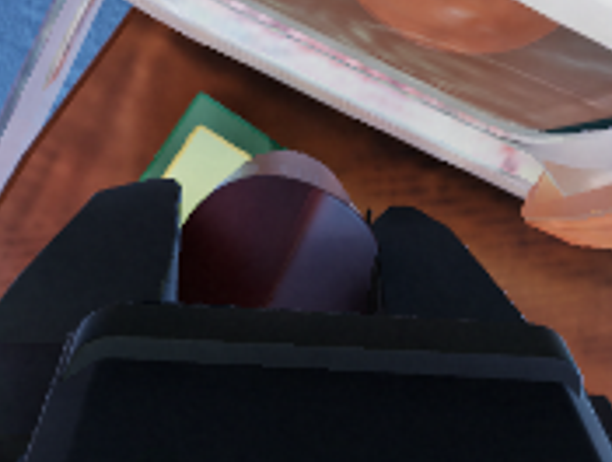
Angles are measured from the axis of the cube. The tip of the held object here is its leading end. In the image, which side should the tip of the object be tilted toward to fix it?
Left
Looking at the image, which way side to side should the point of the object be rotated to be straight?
Left
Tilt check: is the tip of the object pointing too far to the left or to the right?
right
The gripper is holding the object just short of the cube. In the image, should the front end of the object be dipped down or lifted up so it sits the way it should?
down
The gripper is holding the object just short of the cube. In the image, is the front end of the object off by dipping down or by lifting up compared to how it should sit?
up
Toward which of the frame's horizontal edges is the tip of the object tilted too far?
Toward the top edge
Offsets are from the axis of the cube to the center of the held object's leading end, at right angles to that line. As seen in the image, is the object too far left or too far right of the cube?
Too far right
